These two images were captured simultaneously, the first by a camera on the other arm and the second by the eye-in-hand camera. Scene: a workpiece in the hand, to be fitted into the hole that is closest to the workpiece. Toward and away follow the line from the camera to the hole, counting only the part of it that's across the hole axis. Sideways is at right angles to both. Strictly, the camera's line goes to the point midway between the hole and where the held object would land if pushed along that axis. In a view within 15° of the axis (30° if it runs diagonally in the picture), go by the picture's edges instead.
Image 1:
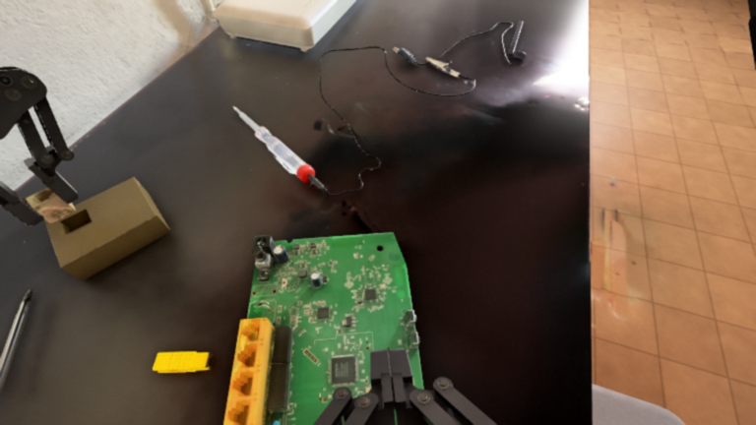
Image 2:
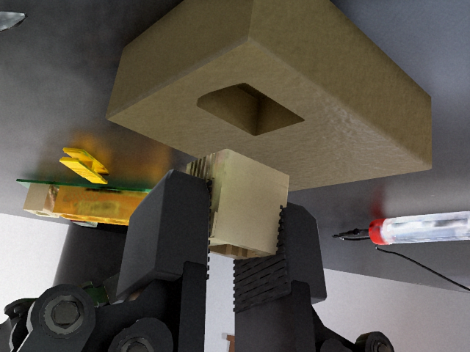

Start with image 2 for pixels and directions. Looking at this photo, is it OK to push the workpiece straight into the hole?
Not yet. Turn the workpiece 3.4° clockwise, as seen from its rear end. Then push it straight in.

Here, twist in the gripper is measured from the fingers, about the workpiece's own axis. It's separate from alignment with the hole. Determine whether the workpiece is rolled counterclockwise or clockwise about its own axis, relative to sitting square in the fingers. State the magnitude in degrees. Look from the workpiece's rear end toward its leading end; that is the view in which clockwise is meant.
Clockwise, 9.0°
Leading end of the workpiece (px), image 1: [60, 211]
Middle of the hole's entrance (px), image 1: [74, 222]
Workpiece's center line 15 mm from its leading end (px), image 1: [42, 197]
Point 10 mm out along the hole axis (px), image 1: [63, 213]
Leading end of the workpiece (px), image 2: [236, 169]
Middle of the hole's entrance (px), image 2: [247, 111]
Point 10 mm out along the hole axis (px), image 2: [241, 156]
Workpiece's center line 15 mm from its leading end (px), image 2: [226, 245]
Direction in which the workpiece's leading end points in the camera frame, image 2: [0.12, -0.93, 0.34]
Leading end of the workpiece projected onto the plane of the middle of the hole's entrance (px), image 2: [245, 111]
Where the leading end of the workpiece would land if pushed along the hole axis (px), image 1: [74, 222]

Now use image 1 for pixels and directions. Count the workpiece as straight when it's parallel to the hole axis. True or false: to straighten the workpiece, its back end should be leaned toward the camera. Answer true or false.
true

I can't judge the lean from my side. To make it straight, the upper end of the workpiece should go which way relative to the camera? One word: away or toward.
toward
